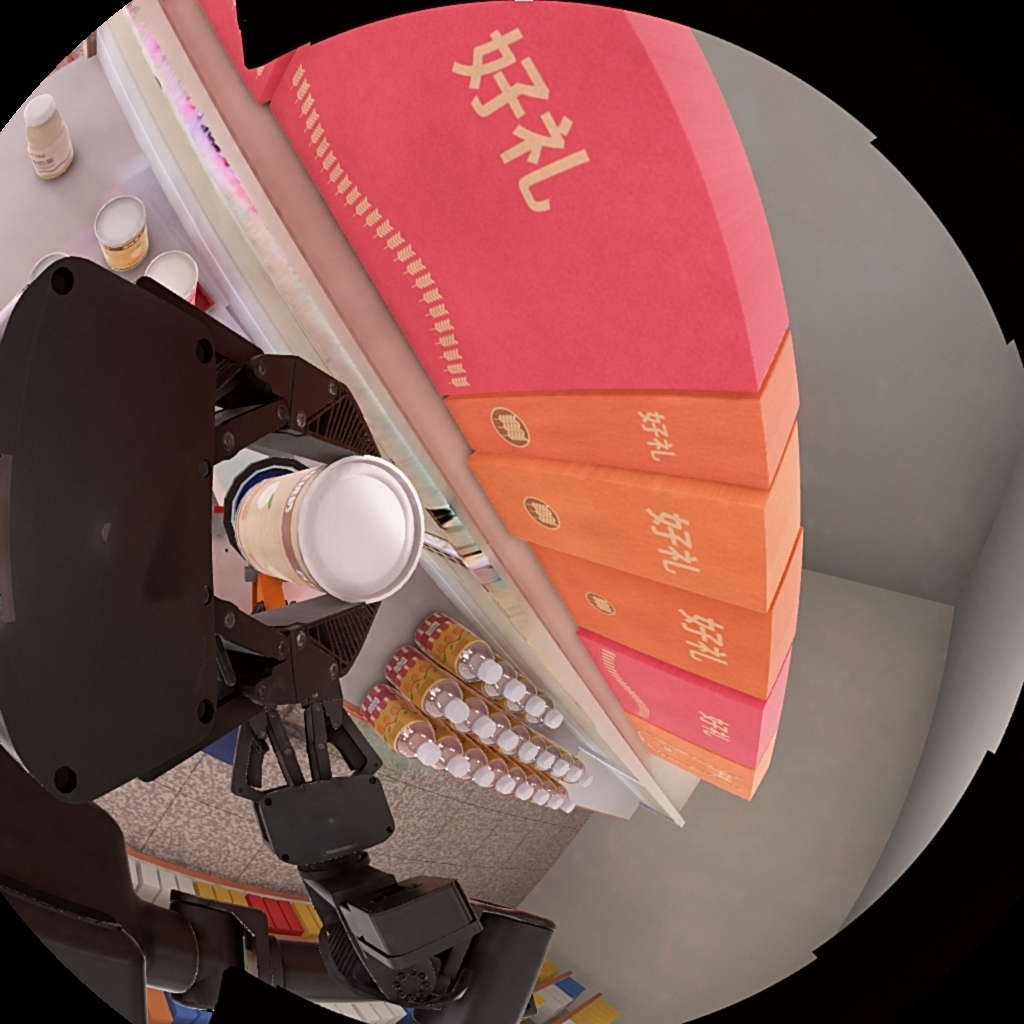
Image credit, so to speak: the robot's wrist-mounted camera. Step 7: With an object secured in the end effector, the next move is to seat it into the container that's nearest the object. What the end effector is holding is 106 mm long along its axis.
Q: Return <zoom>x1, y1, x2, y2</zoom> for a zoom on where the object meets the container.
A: <zoom>220, 450, 460, 690</zoom>
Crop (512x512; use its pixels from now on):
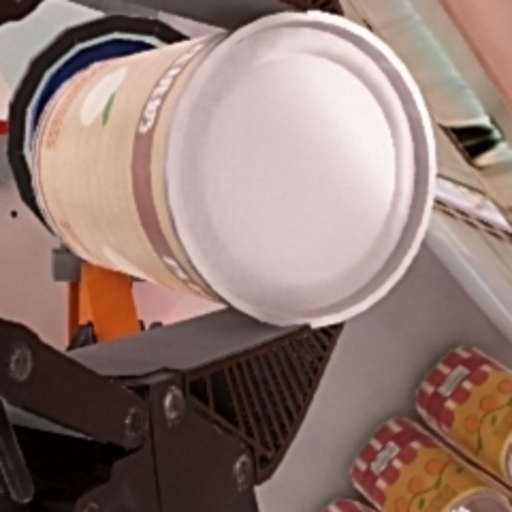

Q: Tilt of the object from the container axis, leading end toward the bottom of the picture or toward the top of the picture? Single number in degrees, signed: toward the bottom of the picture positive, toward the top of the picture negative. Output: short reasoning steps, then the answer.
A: Leading end at (130, 164)
50 mm back along its center line: (197, 166)
If it were straight, that would be at (173, 206)
The difference has a component of 33.6 px toward the top of the picture
At about 4.03 px/mm, that's 33.6 / 4.03 = 8.3 mm
Its tail end leans asin(8.3 / 50) = 10° that way, so its leading end points toward the bottom of the picture
=> 10

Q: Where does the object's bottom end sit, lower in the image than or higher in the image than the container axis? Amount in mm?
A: 0.8 mm lower

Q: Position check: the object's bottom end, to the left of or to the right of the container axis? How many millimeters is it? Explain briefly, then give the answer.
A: Leading end at (130, 164), container at (123, 137)
Gap along the axis ≈ 34.2 mm
Pushed straight in, it lands at (108, 142)
Its miss has a component of 15.2 px left
Scale that way ≈ 2.95 px/mm
Offset = 15.2 / 2.95 = 5.2 mm
=> 5.2 mm left

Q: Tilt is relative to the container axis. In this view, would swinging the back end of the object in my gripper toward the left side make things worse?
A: No

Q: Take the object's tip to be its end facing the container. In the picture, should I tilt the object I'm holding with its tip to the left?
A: No

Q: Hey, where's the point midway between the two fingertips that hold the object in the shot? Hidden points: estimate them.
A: (296, 168)

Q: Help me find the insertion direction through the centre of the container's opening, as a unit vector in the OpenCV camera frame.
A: [-0.66, -0.17, 0.73]

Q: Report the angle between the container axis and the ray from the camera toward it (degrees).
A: 16

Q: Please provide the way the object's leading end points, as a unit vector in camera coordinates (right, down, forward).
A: [-0.76, 0.02, 0.65]

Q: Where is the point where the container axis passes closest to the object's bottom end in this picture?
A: (146, 158)

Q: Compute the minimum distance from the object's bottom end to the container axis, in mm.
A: 5.2
